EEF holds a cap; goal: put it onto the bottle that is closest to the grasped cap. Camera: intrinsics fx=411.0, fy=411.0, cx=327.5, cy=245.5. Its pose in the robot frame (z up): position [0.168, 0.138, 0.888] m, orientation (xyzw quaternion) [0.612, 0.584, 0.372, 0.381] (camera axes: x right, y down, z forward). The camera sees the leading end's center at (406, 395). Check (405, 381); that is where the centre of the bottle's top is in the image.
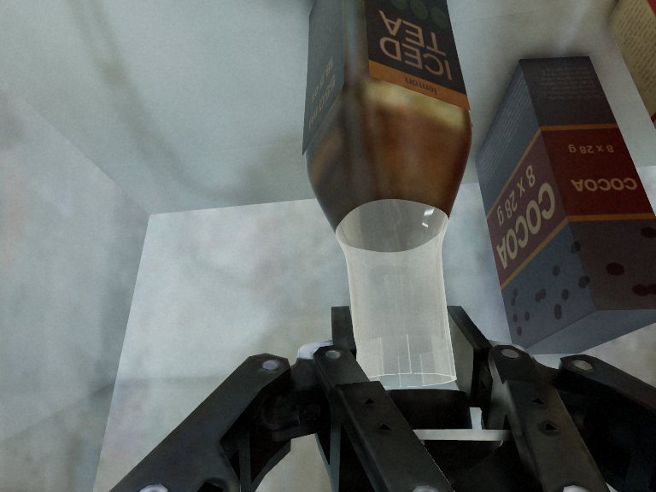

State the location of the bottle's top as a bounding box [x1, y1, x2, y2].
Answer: [354, 373, 456, 387]
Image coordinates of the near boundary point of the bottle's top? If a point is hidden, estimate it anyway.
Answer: (404, 373)
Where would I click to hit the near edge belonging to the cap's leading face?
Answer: (406, 388)
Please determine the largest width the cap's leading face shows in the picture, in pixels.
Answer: 118 px
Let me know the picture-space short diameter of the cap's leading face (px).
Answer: 11 px
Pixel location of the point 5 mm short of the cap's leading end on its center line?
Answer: (407, 410)
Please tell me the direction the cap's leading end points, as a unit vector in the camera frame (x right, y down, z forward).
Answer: [-0.01, -0.91, 0.43]
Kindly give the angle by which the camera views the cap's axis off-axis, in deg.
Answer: 85°
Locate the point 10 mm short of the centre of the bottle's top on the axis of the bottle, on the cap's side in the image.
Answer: (407, 411)
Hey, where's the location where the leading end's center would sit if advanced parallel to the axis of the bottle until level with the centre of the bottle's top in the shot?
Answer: (405, 381)
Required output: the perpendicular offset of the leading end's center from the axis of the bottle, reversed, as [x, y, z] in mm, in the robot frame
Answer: [-1.6, -0.3, 0.0]
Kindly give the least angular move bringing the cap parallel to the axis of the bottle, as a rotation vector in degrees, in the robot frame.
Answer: [0, 0, 0]
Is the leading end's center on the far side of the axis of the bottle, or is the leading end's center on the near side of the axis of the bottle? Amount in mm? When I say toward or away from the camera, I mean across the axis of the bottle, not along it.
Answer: Can't tell exactly from this view: probably between 2 mm to the near side and 9 mm to the far side. I'd look again from closer, or from another side.
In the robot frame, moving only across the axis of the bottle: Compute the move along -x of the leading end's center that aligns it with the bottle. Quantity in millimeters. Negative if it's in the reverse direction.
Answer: 2
